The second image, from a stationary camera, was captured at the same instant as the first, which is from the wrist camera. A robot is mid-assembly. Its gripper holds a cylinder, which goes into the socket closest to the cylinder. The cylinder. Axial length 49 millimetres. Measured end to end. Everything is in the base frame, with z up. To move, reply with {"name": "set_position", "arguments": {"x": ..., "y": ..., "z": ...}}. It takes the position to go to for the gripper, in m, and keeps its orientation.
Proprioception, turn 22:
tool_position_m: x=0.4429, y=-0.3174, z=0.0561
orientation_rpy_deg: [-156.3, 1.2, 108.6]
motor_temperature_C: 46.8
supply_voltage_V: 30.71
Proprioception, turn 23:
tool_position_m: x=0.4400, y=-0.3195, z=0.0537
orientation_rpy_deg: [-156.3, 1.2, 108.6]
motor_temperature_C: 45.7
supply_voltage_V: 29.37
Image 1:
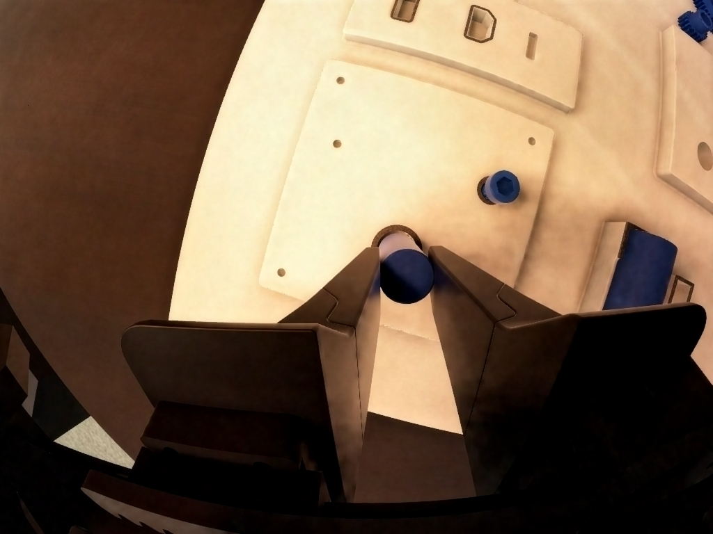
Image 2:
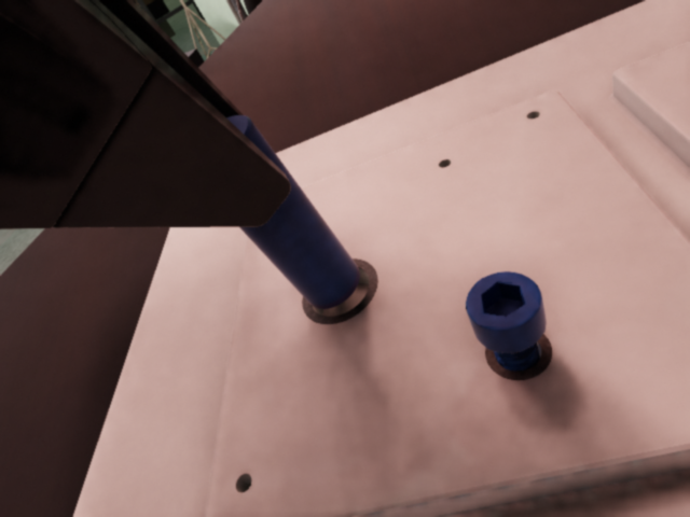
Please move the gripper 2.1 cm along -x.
{"name": "set_position", "arguments": {"x": 0.4190, "y": -0.3195, "z": 0.0537}}

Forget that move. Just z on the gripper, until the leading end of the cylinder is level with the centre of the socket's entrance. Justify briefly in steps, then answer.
Now at x=0.4400, y=-0.3195, z=0.0537
Move by x=0.0000, y=0.0000, z=-0.0030
x: 0.4400 + 0.0000 = 0.4400
y: -0.3195 + 0.0000 = -0.3195
z: 0.0537 - 0.0030 = 0.0507
Answer: {"name": "set_position", "arguments": {"x": 0.4400, "y": -0.3195, "z": 0.0507}}

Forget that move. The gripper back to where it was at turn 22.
{"name": "set_position", "arguments": {"x": 0.4429, "y": -0.3174, "z": 0.0561}}
